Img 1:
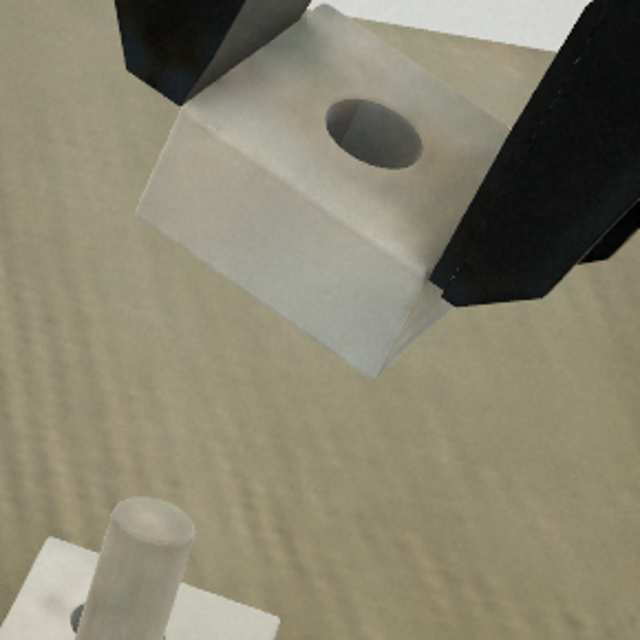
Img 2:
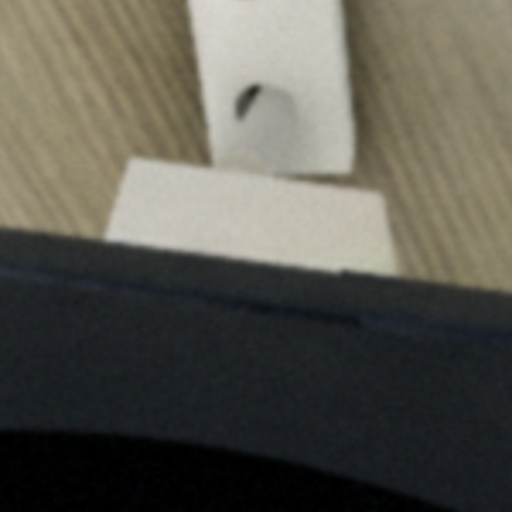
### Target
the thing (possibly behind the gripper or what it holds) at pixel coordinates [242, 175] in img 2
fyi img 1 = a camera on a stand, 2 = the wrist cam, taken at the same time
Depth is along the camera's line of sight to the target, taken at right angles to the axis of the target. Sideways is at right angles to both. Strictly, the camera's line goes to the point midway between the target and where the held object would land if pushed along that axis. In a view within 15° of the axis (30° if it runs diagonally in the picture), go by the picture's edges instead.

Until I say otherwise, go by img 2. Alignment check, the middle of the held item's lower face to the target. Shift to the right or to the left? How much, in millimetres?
5.1 mm left
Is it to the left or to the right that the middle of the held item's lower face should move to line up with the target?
Left
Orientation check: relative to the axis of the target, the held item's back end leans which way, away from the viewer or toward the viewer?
Away
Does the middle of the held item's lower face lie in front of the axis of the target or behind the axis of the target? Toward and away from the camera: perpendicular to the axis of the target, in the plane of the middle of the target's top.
In front
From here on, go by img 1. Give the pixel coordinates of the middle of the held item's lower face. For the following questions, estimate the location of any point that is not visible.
(320, 240)
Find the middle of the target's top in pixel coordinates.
(155, 518)
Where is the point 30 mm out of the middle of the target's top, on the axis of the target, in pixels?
(228, 280)
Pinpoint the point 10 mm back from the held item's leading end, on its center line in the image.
(355, 168)
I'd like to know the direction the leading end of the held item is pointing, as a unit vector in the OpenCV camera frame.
[-0.30, 0.69, 0.66]
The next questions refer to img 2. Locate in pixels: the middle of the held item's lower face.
(241, 271)
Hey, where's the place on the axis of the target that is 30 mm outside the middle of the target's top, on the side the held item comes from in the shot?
(198, 269)
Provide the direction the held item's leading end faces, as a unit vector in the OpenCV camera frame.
[0.07, -0.41, 0.91]
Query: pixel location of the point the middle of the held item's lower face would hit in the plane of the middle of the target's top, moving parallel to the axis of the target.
(285, 156)
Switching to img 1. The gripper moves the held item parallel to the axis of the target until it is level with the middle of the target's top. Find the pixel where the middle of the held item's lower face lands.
(229, 528)
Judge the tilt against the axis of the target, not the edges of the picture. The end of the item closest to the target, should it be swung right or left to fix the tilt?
It should be swung right.
